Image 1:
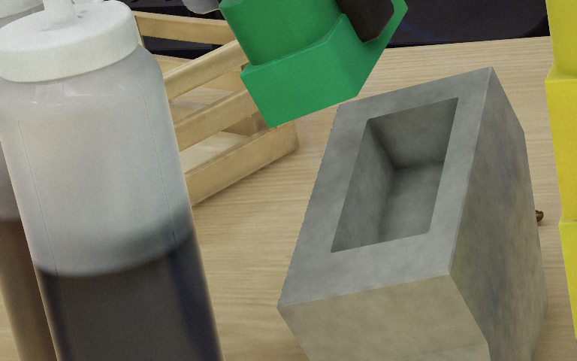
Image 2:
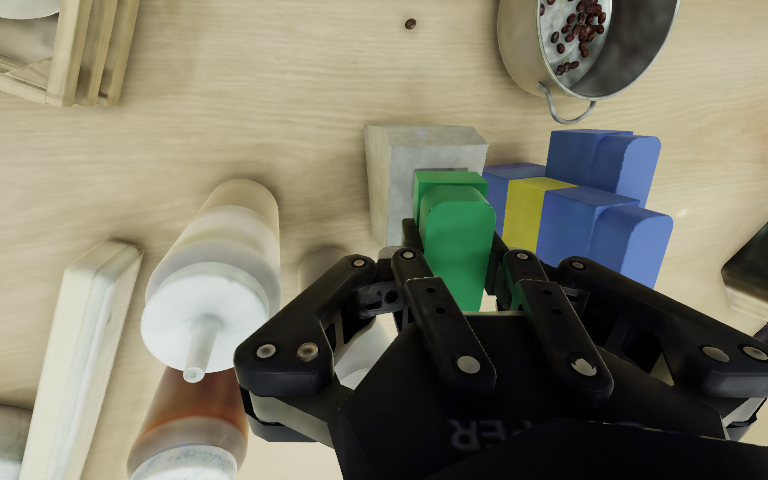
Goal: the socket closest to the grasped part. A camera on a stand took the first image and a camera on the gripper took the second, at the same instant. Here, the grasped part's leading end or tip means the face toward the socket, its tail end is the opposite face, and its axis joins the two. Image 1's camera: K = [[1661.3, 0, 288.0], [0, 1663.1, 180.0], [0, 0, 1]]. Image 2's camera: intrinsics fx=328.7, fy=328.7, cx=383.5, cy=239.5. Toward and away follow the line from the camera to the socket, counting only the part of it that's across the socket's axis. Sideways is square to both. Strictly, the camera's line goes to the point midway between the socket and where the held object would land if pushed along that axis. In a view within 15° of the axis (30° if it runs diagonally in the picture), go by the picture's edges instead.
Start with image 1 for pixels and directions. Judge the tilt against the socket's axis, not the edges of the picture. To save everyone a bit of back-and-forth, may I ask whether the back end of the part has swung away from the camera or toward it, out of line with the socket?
Away
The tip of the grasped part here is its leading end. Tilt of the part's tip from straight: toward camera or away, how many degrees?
Toward, 13°
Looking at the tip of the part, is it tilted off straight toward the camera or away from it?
Toward
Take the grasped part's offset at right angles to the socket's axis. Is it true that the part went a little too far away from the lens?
Yes
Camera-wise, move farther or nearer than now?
Nearer
